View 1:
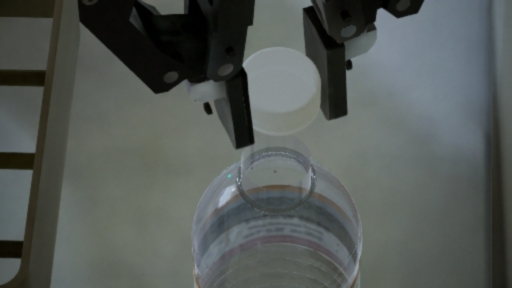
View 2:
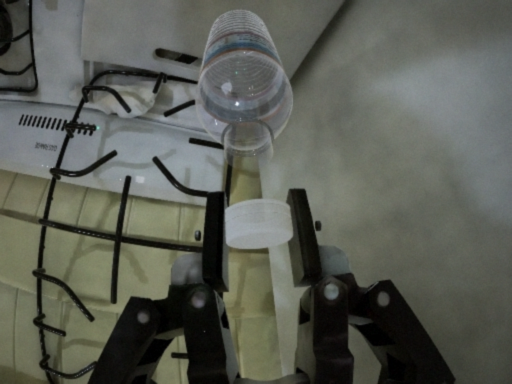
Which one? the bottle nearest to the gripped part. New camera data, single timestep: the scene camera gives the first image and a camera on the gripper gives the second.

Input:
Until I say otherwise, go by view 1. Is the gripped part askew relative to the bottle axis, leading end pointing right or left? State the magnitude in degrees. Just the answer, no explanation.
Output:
left, 2°

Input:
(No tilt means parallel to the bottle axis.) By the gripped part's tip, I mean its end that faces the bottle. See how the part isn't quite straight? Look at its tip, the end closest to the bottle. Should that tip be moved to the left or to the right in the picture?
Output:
Right

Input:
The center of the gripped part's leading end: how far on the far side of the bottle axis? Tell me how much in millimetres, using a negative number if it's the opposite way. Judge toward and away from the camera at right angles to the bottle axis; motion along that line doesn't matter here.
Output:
0.3

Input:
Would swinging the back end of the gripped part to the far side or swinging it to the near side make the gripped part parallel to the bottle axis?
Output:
far side

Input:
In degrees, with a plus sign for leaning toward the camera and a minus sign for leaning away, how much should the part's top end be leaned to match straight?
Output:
-5°
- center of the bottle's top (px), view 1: (276, 177)
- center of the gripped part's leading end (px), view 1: (277, 100)
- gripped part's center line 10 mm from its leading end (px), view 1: (279, 83)
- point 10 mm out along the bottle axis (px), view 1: (276, 160)
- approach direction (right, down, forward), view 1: [0.01, 0.60, 0.80]
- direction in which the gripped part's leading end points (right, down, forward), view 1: [-0.03, 0.54, 0.84]
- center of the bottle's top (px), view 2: (247, 140)
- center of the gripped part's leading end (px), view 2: (256, 213)
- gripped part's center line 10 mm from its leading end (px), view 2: (258, 236)
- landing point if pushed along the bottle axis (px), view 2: (249, 139)
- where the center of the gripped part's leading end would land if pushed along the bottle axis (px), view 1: (278, 176)
